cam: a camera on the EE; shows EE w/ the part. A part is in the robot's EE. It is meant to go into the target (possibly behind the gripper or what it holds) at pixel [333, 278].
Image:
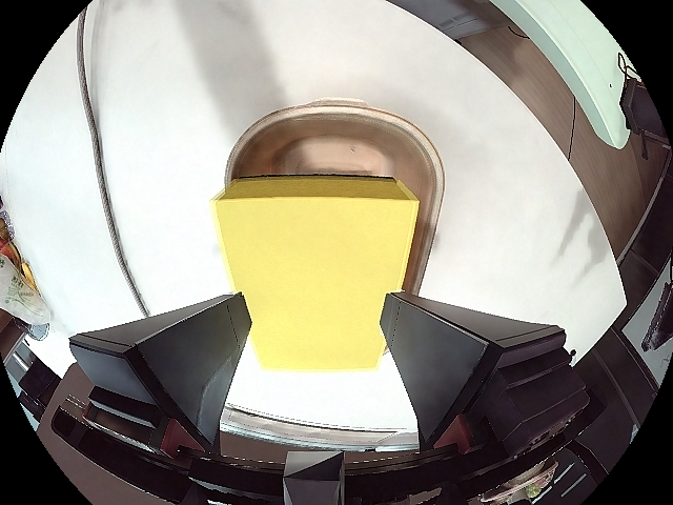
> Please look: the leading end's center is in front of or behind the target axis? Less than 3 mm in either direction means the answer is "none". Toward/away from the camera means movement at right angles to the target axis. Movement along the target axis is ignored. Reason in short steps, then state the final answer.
Leading end at [318, 269], target at [333, 278]
Gap along the axis ≈ 7.6 mm
Pushed straight in, it lands at [318, 262]
Its miss has a component of 16.8 px toward the viewer
Scale that way ≈ 1.43 px/mm
Offset = 16.8 / 1.43 = 11.7 mm
Answer: in front
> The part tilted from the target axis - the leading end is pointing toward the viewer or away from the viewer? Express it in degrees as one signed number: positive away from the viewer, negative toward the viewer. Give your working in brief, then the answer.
Leading end at [318, 269]
30 mm back along its center line: [317, 310]
If it were straight, that would be at [316, 309]
The difference has a component of 1.8 px away from the viewer
At about 1.62 px/mm, that's 1.8 / 1.62 = 1.1 mm
Its tail end leans asin(1.1 / 30) = 2° that way, so its leading end points toward the viewer
Answer: -2
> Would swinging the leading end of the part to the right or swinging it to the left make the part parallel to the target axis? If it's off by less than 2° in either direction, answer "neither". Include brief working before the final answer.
Leading end at [318, 269]
30 mm back along its center line: [317, 310]
If it were straight, that would be at [316, 309]
The difference has a component of 0.2 px to the right
At about 2.29 px/mm, that's 0.2 / 2.29 = 0.1 mm
Its tail end leans asin(0.1 / 30) = 0° that way
Answer: neither
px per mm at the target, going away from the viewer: 1.4
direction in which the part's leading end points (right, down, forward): [-0.04, -0.54, 0.84]
